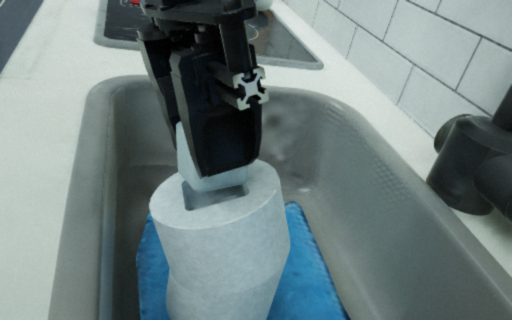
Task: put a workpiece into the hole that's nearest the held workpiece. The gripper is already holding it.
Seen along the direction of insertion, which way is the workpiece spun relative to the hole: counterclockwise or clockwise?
It's spun counterclockwise.

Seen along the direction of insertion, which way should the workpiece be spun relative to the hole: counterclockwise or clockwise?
It should be spun clockwise.

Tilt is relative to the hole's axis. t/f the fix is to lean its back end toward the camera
true

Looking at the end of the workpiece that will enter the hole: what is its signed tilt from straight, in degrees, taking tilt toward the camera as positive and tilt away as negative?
2°

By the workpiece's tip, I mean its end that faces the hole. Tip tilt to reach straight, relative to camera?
2° away from the camera.

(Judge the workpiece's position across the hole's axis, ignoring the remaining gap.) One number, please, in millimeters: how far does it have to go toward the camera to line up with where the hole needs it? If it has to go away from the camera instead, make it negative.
+3.6 mm

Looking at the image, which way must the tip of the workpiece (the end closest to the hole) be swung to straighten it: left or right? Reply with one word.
right

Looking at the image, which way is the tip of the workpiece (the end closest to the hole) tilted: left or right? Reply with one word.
left
